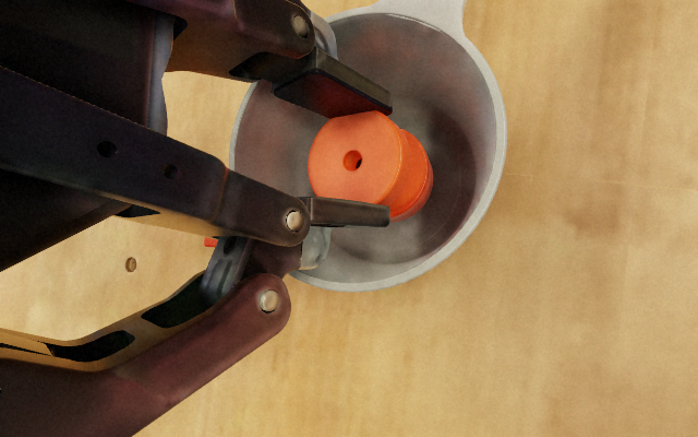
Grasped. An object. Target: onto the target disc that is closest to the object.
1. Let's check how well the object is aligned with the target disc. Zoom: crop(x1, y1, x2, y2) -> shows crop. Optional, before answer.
crop(260, 60, 480, 280)
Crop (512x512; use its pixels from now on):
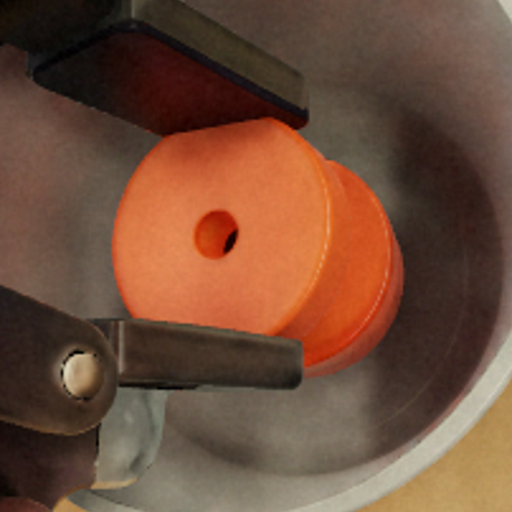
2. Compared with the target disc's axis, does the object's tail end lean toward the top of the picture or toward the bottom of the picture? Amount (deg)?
Down, 1 deg
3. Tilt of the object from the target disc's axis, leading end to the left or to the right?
Right
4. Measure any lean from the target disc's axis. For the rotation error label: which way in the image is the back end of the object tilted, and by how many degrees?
Left, 9°
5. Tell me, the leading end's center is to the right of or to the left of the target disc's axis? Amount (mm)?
Left, 4 mm
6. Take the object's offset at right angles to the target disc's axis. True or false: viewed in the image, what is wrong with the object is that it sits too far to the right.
False
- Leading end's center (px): [241, 247]
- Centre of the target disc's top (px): [280, 259]
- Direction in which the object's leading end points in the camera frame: [0.48, 0.08, 0.88]
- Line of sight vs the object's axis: 29 deg
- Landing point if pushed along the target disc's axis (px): [257, 260]
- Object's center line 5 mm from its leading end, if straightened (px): [232, 239]
